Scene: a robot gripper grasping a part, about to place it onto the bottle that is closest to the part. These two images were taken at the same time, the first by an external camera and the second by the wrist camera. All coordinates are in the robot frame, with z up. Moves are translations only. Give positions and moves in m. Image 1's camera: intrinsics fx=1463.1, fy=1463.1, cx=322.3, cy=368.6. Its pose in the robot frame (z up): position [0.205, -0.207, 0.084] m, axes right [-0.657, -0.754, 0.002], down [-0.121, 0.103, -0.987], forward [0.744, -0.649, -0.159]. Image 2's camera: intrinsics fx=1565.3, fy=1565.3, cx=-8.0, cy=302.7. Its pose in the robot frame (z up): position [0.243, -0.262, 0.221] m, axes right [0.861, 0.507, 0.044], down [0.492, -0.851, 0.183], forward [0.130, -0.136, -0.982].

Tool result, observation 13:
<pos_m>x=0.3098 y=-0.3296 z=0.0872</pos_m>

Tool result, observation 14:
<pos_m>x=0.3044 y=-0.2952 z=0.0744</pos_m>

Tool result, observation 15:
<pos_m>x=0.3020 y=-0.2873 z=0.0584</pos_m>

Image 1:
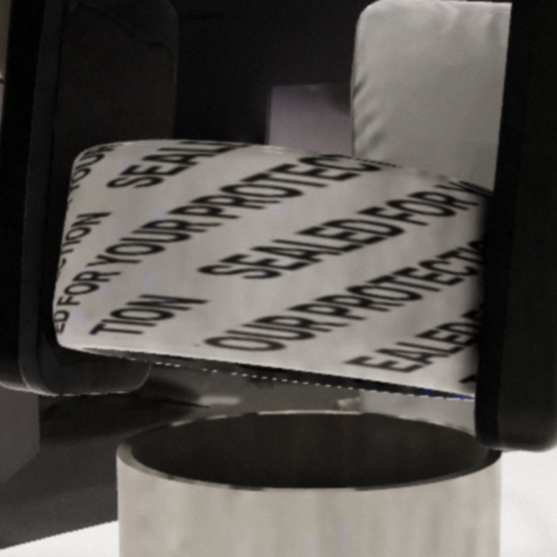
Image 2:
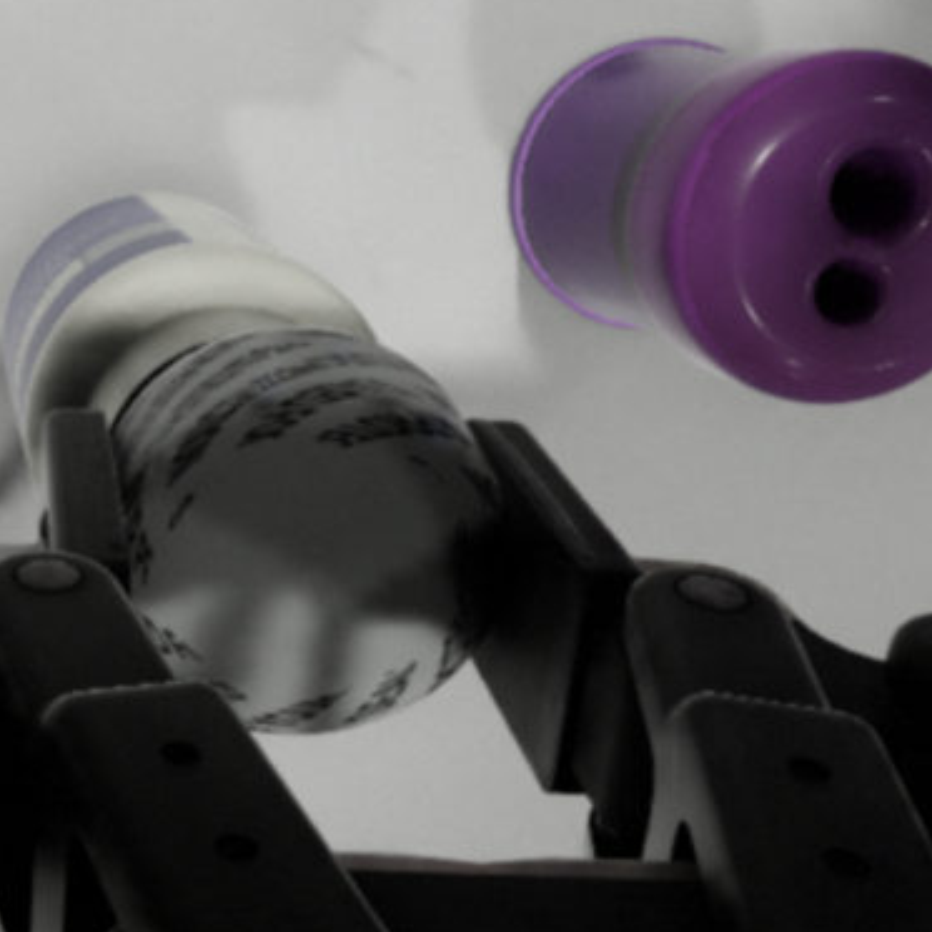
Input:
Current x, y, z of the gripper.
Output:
x=0.3020 y=-0.2873 z=0.0584
